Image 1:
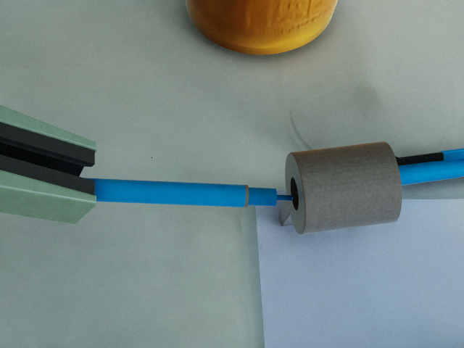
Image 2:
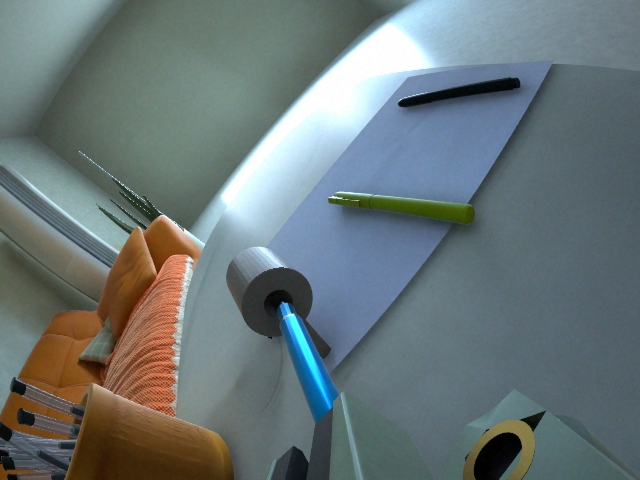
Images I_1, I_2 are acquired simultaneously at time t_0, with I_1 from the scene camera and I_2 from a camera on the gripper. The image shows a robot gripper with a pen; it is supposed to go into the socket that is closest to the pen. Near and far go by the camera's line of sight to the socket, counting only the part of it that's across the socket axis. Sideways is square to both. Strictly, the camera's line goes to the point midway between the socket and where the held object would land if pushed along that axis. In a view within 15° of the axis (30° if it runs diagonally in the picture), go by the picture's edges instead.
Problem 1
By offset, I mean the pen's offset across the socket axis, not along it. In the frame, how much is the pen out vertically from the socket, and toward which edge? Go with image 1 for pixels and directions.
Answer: 2.1 mm, toward the bottom edge
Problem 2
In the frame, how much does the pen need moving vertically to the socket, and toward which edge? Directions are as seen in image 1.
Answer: 2.1 mm, toward the top edge
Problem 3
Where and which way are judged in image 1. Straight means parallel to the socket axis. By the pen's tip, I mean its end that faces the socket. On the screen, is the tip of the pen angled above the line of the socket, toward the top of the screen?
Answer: No
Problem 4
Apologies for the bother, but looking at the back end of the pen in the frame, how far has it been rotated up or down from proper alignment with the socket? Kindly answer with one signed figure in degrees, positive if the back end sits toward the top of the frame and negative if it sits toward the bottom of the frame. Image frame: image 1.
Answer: +9°
